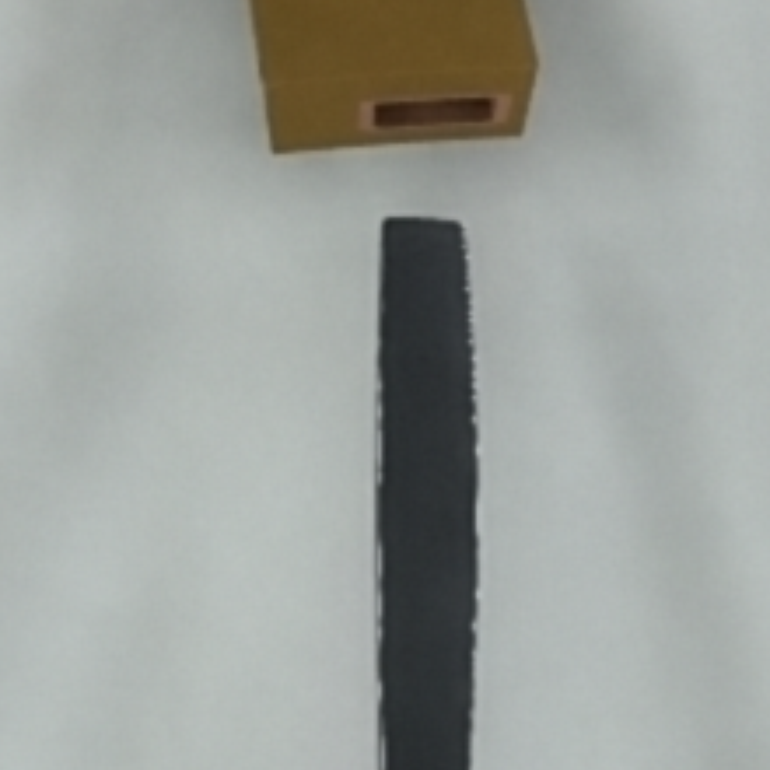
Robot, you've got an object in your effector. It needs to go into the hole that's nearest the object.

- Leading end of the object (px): [422, 223]
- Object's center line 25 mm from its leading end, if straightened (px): [451, 409]
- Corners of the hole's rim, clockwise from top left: [373, 103], [497, 96], [493, 121], [373, 128]
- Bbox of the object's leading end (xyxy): [379, 215, 465, 231]
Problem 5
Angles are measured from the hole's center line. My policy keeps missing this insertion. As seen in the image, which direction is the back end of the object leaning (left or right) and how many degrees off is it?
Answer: Left, 7 degrees
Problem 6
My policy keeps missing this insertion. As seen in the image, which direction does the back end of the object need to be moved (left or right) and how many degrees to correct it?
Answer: Right, 7 degrees
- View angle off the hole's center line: 60°
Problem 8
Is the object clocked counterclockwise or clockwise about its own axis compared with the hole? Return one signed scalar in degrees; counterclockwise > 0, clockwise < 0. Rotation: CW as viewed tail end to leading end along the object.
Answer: -5
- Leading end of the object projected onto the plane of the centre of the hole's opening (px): [405, 127]
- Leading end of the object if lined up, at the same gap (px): [452, 209]
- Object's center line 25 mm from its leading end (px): [426, 409]
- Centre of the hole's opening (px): [434, 112]
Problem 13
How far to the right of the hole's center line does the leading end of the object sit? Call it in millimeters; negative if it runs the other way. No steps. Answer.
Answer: -3.8
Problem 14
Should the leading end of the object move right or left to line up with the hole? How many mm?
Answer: 3.8 mm right
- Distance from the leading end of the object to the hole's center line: 4.9 mm
